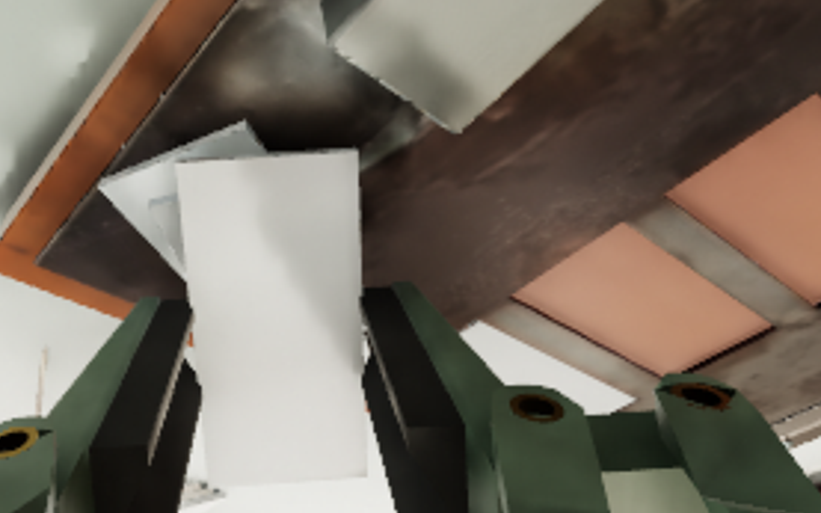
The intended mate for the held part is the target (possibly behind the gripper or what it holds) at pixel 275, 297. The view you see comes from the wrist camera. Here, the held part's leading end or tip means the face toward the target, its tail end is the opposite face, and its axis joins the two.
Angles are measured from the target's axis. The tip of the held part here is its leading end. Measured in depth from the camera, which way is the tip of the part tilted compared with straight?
Away from the camera
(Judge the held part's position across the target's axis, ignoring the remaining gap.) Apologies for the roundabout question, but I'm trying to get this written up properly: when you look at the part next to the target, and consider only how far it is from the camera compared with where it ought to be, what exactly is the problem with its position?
It's too close to the camera
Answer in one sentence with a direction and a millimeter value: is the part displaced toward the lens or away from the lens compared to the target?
It is displaced 12.4 mm toward the lens.
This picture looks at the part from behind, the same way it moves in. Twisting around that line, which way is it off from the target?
Clockwise.
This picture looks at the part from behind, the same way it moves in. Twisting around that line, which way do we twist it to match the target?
Counterclockwise.
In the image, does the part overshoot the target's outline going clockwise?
Yes.
